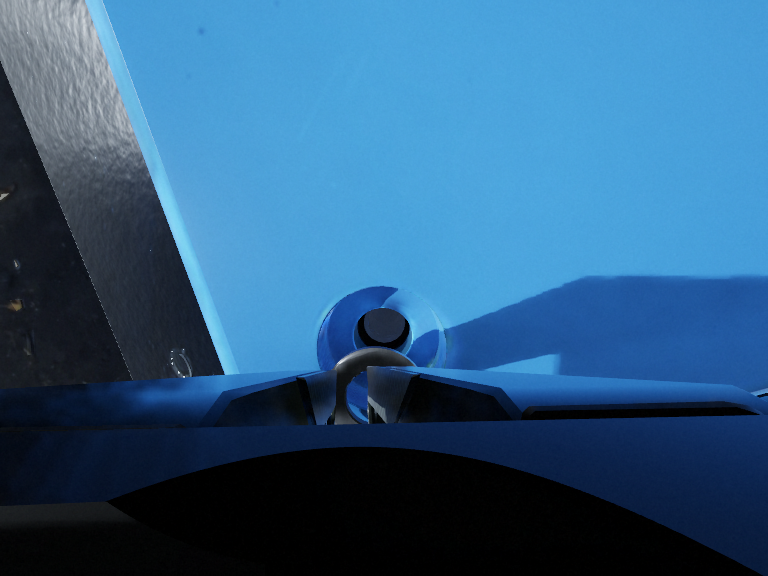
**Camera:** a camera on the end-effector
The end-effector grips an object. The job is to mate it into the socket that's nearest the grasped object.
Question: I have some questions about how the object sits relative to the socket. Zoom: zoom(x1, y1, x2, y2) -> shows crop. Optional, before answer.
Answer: zoom(240, 200, 540, 500)
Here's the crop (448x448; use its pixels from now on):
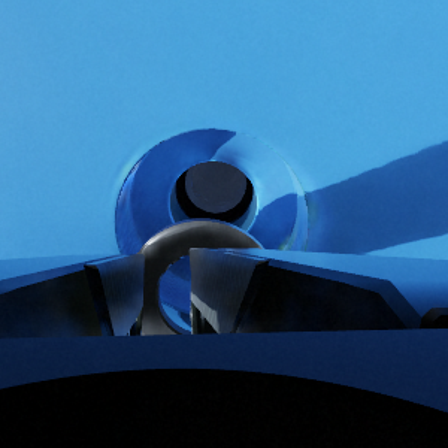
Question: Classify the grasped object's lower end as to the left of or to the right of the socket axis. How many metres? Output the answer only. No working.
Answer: Left, 0.0007 m
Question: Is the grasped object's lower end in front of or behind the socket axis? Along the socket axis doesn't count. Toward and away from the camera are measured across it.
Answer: Behind
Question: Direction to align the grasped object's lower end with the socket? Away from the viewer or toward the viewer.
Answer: Toward
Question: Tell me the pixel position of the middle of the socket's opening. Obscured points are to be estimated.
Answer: [211, 224]
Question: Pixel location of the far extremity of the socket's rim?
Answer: [204, 316]
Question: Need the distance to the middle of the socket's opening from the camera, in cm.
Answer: 10.5 cm
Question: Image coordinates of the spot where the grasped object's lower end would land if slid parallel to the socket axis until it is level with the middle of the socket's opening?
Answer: [204, 277]
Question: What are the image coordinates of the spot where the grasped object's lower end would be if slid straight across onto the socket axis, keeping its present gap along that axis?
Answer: [211, 235]
